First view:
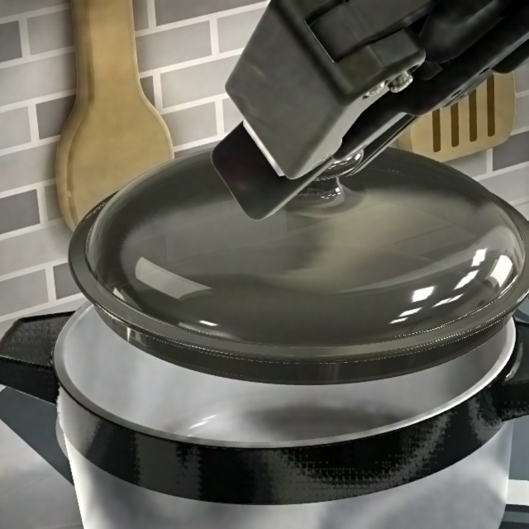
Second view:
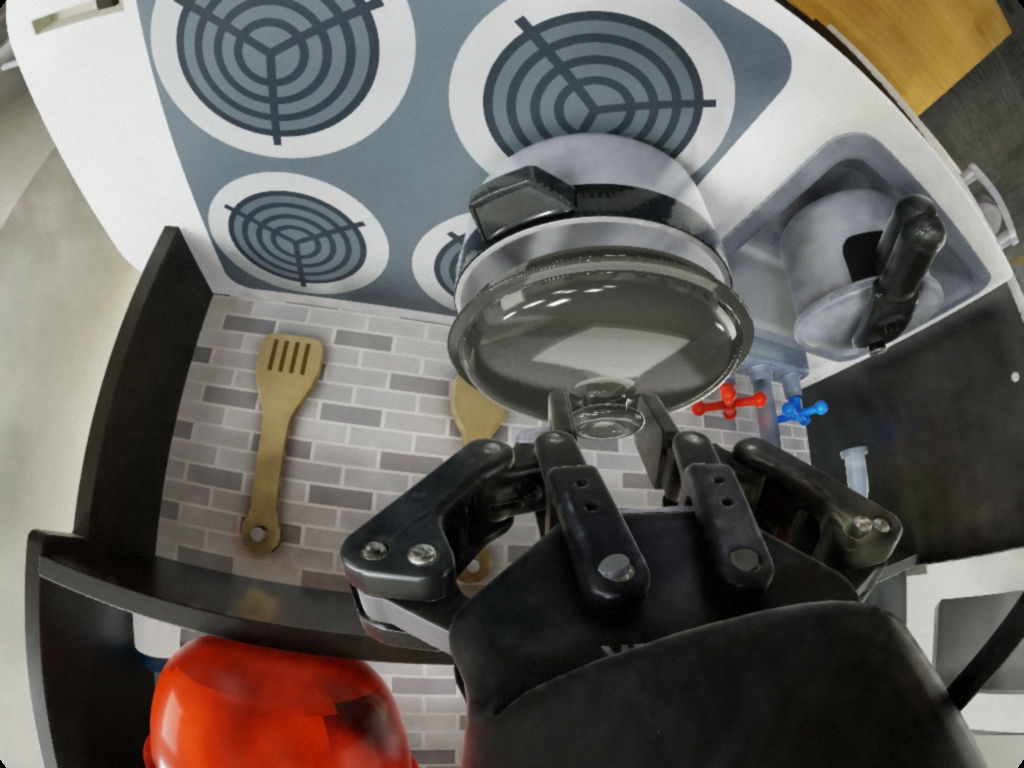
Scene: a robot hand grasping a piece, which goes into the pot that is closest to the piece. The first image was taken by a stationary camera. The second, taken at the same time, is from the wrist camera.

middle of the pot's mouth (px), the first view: [283, 333]
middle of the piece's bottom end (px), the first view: [304, 280]
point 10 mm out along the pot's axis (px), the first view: [281, 299]
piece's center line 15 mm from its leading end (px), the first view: [304, 228]
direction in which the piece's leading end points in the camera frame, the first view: [0.00, 0.90, 0.45]
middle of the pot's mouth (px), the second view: [594, 312]
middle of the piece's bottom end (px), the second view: [600, 339]
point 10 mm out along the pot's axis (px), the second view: [595, 331]
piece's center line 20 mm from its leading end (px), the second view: [603, 383]
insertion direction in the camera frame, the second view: [0.03, -0.93, 0.36]
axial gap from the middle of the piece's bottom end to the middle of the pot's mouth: 18.0 mm
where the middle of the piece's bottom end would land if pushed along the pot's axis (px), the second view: [598, 301]
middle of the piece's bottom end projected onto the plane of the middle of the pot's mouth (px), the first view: [307, 341]

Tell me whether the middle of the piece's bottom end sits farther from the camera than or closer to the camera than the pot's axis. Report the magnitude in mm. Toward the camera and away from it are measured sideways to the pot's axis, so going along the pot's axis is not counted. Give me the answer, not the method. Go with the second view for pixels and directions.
8.4 mm closer

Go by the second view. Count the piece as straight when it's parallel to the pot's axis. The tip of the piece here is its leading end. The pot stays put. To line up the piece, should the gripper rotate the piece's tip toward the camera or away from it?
Rotate the tip 4° toward the camera.

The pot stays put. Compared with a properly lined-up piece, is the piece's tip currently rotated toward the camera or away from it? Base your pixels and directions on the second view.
The tip is rotated 4° away from the camera.

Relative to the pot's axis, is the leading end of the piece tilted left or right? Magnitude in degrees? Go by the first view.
3° left

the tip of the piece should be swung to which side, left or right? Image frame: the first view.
right
